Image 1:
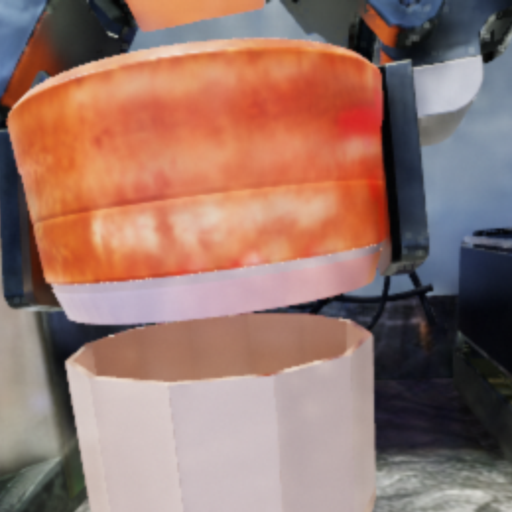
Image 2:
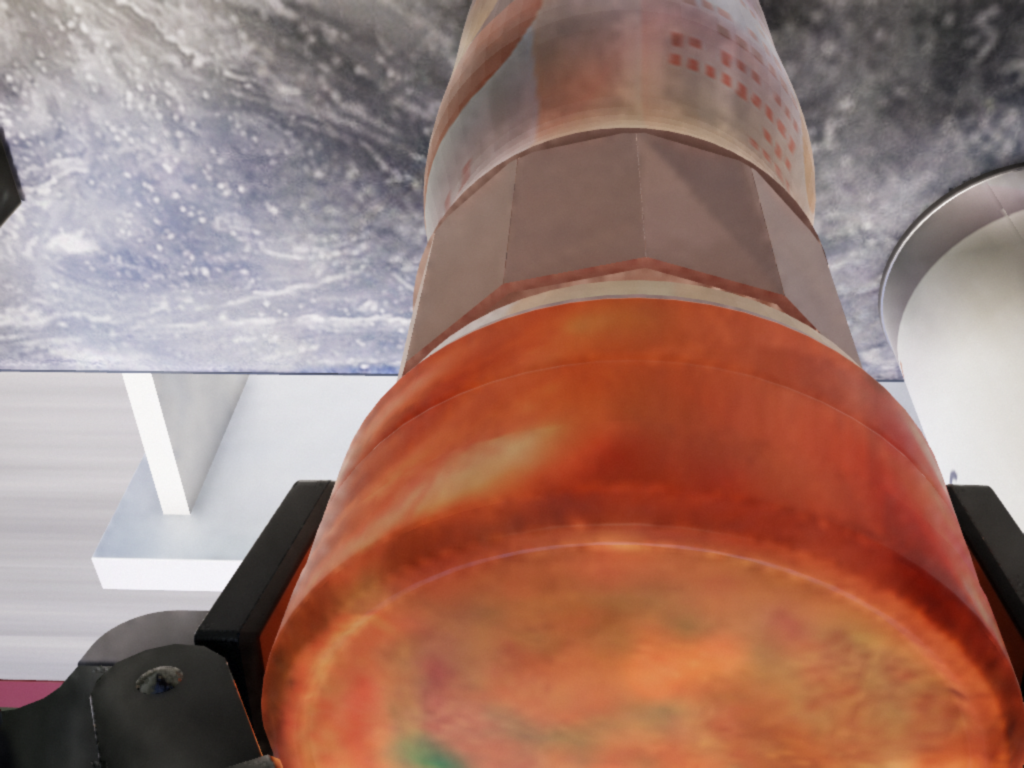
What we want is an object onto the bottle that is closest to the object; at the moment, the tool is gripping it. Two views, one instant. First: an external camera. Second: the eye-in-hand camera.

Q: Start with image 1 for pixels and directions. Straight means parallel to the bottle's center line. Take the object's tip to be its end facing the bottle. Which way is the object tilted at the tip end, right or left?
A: Right
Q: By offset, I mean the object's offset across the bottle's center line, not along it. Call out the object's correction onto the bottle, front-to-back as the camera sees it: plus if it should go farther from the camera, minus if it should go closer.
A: -2.7 mm
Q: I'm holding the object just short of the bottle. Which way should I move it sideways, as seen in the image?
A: Left.
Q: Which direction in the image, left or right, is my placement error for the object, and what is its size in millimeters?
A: Right, 1.3 mm
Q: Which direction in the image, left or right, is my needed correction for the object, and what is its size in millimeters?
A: Left, 1.3 mm
